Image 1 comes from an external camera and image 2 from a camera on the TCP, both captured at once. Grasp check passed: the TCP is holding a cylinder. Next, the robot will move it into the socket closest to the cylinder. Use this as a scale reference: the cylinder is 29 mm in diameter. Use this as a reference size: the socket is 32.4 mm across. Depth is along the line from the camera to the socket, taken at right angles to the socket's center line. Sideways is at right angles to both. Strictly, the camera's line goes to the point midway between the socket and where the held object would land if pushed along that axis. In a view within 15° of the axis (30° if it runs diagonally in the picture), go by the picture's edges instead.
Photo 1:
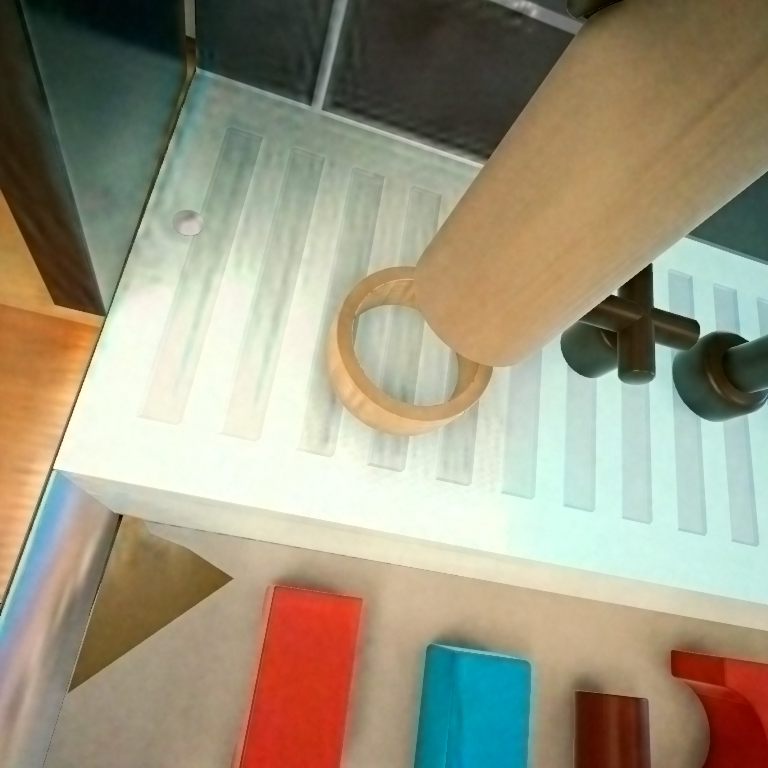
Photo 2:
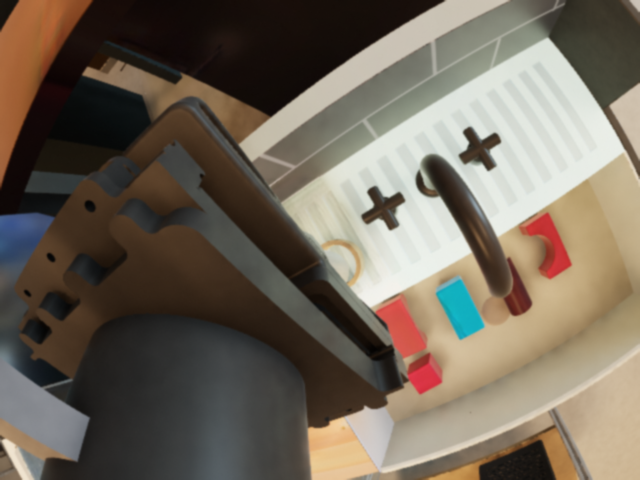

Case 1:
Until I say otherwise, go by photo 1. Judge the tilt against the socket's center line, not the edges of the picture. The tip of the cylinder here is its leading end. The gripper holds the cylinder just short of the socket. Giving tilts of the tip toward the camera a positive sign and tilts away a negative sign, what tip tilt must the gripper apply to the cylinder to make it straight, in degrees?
-9.4°

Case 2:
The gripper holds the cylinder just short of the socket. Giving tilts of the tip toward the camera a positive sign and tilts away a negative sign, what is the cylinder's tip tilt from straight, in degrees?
+9.4°

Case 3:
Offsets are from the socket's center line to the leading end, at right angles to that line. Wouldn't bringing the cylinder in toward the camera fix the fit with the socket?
No

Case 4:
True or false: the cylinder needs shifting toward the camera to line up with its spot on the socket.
False

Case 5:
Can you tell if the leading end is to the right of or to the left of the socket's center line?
right

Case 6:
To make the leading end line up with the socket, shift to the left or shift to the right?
left
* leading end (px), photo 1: (480, 300)
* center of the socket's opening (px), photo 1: (418, 340)
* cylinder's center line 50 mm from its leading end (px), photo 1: (689, 80)
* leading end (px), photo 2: (328, 272)
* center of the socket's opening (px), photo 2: (335, 265)
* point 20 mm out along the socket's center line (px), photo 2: (327, 269)
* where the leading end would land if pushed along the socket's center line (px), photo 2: (340, 267)
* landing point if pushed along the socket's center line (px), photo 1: (428, 354)

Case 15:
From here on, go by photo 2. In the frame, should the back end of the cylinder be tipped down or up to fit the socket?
down

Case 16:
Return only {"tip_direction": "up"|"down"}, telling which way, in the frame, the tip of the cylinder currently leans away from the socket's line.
{"tip_direction": "down"}

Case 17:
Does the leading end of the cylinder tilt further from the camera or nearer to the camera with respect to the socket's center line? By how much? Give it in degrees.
further, 3.9°

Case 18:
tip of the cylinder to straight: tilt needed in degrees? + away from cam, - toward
-3.9°
